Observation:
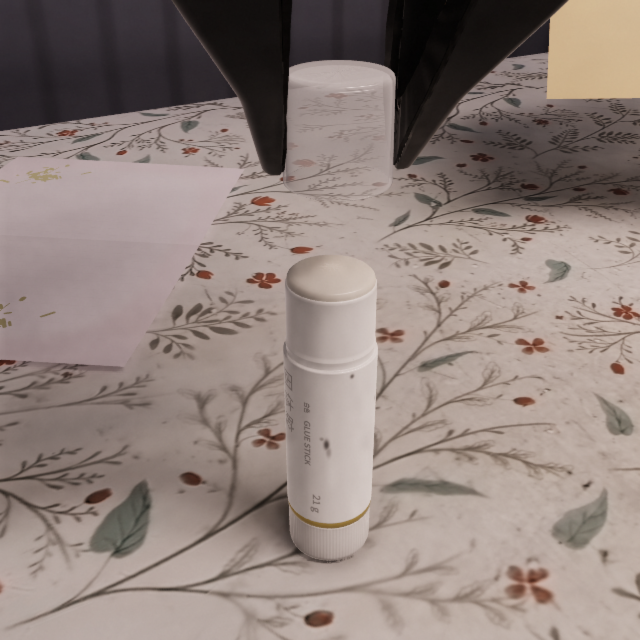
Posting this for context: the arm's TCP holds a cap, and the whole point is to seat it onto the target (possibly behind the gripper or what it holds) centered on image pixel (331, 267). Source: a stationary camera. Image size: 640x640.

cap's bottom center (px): (337, 180)
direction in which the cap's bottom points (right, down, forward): [0.00, 0.86, 0.51]
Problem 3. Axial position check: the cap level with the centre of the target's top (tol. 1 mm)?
no
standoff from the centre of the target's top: 22.5 mm
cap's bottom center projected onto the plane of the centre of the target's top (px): (336, 265)
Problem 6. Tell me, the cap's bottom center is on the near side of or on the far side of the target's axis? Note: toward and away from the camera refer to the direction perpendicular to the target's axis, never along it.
far side
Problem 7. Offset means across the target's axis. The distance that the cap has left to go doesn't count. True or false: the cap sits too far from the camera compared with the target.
True
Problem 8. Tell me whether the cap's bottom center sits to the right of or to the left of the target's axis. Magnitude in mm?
1.4 mm right
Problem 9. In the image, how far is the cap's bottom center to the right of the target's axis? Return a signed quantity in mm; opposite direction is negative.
+1.4
